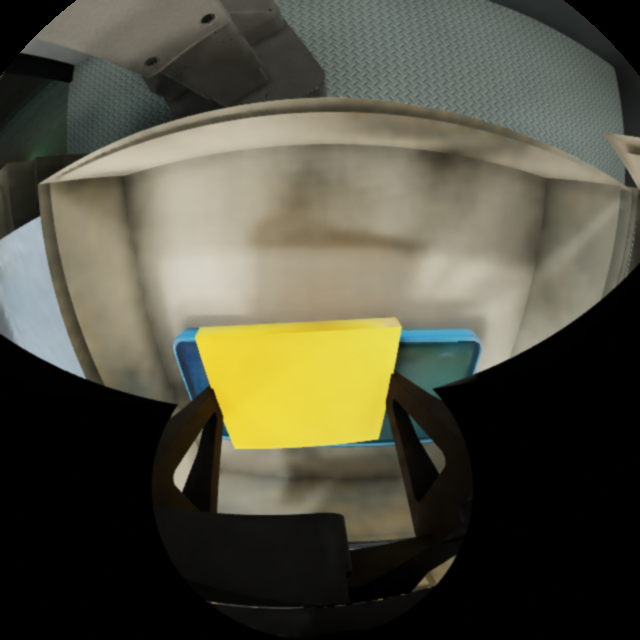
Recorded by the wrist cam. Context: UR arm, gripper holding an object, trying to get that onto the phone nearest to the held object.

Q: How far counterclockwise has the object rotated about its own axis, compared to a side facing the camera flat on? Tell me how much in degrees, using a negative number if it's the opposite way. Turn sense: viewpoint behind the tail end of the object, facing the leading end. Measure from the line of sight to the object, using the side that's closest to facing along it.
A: 1
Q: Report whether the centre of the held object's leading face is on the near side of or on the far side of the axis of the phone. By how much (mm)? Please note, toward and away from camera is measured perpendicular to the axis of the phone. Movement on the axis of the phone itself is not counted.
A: near side, 19.6 mm
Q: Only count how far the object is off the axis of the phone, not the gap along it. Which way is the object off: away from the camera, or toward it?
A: toward
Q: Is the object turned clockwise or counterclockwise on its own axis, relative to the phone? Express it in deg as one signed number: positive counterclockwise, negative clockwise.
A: 0
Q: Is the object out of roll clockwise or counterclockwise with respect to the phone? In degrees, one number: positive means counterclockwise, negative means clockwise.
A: 0
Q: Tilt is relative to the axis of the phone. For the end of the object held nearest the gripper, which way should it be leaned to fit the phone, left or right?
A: left
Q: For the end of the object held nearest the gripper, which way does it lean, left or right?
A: right
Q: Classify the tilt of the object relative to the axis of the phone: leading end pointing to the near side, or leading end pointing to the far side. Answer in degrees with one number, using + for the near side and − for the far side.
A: 3
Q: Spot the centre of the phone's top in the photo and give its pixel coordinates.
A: [325, 404]
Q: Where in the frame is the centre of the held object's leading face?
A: [302, 390]
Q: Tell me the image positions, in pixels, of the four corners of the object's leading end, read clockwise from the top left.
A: [200, 327], [395, 316], [375, 429], [236, 438]
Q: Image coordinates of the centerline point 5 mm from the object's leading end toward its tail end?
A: [302, 397]
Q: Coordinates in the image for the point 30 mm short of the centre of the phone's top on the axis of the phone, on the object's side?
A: [323, 445]
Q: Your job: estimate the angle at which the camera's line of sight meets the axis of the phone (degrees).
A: 44°
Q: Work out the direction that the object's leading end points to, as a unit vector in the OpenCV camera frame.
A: [-0.09, -0.50, 0.86]
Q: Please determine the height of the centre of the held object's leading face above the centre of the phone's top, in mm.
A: 12.5 mm
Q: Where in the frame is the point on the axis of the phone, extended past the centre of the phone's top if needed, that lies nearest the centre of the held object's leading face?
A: [324, 420]
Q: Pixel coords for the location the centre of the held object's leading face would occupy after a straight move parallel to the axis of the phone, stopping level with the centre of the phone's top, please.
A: [304, 374]
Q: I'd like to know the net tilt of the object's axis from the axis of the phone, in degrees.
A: 9°
